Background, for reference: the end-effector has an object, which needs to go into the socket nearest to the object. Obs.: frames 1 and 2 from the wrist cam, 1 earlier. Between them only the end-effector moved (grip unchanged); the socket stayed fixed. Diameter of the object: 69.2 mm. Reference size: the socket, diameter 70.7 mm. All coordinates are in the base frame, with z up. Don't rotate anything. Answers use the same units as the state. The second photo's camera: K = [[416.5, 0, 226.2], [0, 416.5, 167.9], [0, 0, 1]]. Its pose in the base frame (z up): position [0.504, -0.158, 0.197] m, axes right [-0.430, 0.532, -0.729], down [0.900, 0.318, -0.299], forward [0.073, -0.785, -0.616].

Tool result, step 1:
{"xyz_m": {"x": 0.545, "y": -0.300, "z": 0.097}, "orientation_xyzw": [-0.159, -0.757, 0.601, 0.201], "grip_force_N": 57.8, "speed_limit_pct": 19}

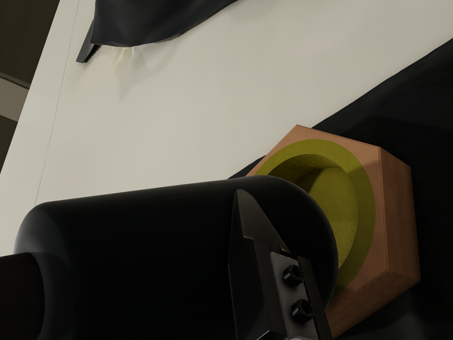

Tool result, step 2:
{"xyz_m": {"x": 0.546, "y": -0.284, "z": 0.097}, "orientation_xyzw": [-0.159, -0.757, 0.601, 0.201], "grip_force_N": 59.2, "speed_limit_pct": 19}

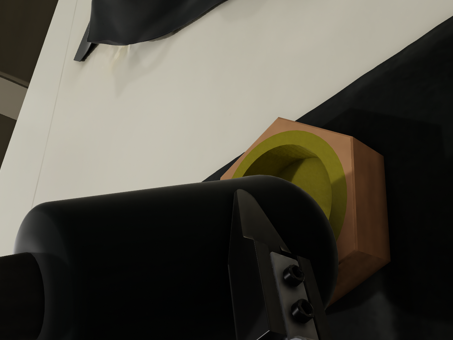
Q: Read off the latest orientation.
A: [-0.159, -0.757, 0.601, 0.201]

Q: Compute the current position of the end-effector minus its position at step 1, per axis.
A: {"x": 0.001, "y": 0.016, "z": 0.000}
